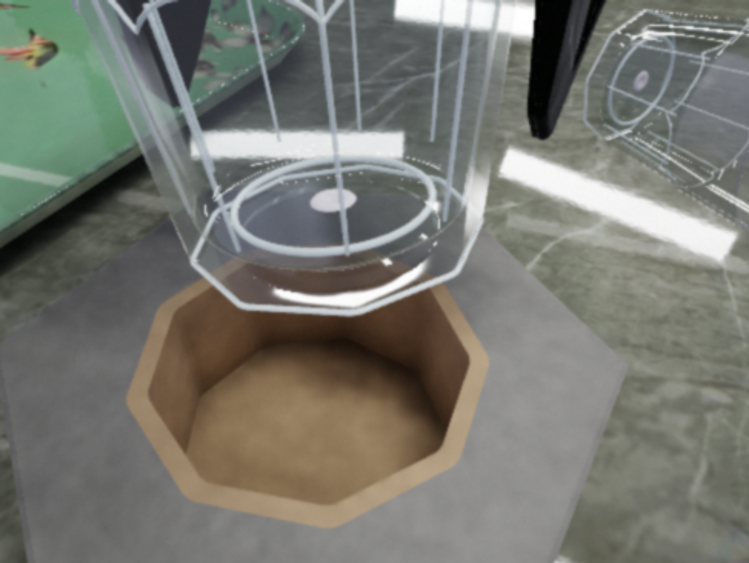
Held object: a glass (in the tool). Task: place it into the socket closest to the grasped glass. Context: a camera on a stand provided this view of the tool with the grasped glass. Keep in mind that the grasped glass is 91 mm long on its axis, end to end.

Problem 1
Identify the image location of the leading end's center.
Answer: (337, 232)
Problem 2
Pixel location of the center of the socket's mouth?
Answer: (311, 355)
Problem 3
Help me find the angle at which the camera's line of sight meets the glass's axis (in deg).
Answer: 60 deg
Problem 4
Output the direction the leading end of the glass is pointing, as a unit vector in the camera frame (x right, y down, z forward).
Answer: [0.08, 0.81, 0.59]
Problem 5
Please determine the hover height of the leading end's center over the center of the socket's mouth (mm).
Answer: 23 mm
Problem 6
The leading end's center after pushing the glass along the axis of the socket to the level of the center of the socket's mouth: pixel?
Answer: (338, 303)
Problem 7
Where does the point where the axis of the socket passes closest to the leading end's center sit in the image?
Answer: (306, 284)
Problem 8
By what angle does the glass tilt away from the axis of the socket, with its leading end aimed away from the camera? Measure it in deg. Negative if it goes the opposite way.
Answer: -10
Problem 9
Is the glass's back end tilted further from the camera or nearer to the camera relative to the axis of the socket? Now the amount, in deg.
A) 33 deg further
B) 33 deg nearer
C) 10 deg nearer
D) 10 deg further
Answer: D
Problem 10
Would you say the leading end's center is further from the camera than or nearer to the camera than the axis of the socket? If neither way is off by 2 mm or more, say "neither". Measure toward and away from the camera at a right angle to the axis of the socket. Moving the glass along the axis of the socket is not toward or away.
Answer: Further
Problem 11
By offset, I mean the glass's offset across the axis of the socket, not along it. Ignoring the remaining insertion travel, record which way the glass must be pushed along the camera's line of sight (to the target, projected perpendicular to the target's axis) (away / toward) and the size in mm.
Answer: Toward, 16 mm
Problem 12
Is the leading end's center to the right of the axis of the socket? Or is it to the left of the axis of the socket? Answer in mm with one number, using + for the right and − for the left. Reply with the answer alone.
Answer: 7
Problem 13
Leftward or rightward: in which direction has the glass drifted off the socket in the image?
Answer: Rightward
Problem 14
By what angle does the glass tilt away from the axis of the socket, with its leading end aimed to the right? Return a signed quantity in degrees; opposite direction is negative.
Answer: 5
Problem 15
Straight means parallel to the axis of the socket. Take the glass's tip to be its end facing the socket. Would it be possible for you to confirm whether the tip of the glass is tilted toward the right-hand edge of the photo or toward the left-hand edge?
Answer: It is tilted toward the right-hand edge.
